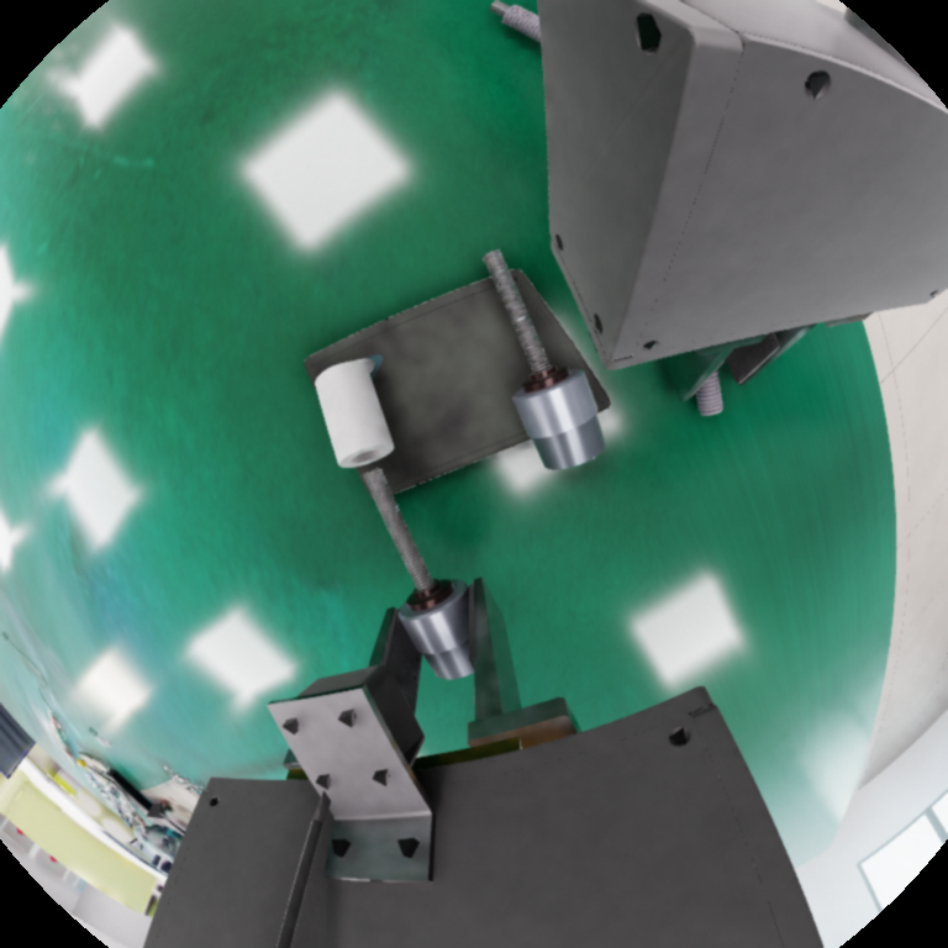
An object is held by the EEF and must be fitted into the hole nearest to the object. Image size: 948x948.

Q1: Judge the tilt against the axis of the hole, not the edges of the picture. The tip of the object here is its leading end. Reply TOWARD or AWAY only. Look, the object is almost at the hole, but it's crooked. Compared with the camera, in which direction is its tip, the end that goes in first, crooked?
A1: TOWARD
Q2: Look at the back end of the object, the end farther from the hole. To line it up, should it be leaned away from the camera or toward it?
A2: Toward it
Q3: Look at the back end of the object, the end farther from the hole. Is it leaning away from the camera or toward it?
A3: Away
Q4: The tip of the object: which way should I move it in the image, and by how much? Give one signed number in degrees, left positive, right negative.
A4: -5.3°
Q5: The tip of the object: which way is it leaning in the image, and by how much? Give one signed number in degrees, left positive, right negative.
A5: 5.3°
